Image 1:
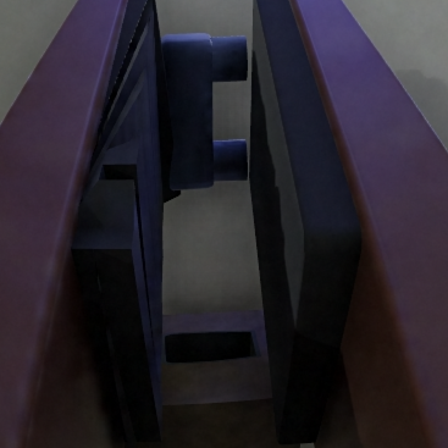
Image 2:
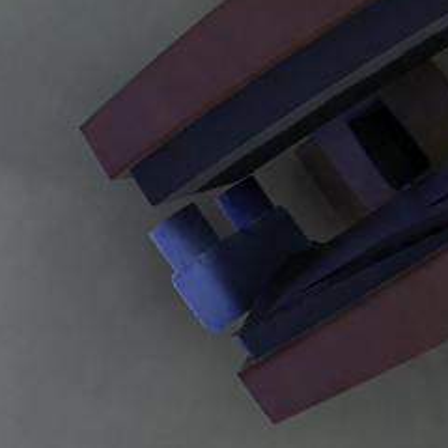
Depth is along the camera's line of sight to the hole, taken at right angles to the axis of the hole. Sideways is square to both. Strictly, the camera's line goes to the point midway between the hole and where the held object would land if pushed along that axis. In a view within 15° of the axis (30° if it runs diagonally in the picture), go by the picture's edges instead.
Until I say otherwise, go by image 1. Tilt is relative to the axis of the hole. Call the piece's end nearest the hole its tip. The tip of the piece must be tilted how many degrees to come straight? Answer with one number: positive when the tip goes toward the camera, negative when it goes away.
+7°
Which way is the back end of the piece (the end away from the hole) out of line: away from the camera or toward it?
Toward it
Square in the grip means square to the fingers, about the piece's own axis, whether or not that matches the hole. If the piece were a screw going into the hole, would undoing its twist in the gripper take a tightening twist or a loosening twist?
It would take a tightening twist of 3 degrees.
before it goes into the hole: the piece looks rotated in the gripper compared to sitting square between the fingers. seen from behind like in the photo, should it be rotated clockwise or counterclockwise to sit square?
clockwise
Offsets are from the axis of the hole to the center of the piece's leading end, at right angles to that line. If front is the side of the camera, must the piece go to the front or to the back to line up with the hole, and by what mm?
To the front, 8 mm.
